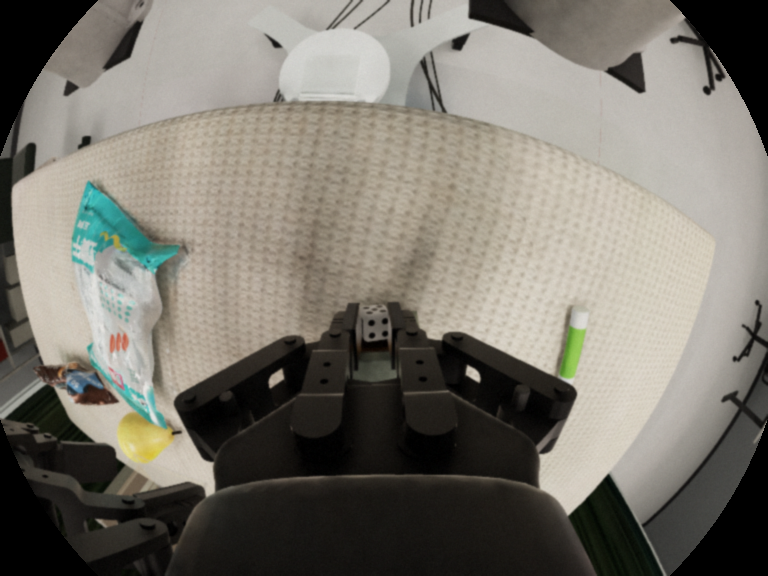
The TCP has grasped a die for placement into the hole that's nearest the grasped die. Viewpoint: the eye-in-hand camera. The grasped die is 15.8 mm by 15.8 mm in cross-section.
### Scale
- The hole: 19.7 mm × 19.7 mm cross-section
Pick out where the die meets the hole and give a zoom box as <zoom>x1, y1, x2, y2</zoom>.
<zoom>330, 280, 430, 380</zoom>
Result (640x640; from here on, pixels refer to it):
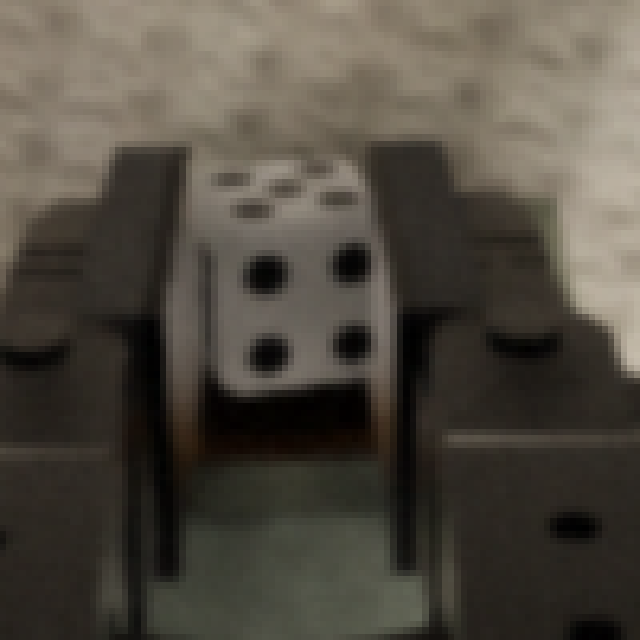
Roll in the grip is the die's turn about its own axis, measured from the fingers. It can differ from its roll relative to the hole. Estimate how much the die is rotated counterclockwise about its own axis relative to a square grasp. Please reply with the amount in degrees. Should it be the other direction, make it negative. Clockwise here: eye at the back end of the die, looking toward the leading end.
14
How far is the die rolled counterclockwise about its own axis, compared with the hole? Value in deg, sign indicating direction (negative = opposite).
18
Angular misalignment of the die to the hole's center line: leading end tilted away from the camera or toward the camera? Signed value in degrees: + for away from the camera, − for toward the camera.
0
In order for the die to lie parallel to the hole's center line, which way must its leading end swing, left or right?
right
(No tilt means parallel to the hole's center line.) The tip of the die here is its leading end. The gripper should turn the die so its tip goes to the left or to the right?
So the tip goes to the right.
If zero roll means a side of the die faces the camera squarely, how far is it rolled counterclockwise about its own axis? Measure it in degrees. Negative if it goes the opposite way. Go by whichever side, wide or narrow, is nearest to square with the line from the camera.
14
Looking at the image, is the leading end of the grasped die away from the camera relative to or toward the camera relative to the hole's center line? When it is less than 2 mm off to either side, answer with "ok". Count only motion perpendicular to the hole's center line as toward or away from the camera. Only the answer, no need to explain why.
ok
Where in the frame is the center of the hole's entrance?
[288, 396]
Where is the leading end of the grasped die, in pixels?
[289, 353]
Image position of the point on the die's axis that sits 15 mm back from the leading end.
[285, 197]
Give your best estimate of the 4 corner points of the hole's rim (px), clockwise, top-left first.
[193, 351], [400, 341], [396, 447], [166, 456]
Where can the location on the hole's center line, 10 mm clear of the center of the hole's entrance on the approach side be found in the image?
[278, 296]
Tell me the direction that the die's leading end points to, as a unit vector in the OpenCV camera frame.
[0.01, 0.95, 0.30]
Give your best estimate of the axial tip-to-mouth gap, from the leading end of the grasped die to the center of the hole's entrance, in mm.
4.1 mm
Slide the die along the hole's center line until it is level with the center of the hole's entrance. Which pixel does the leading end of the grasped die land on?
[293, 394]
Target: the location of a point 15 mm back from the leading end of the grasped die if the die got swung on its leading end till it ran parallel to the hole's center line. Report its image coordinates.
[273, 198]
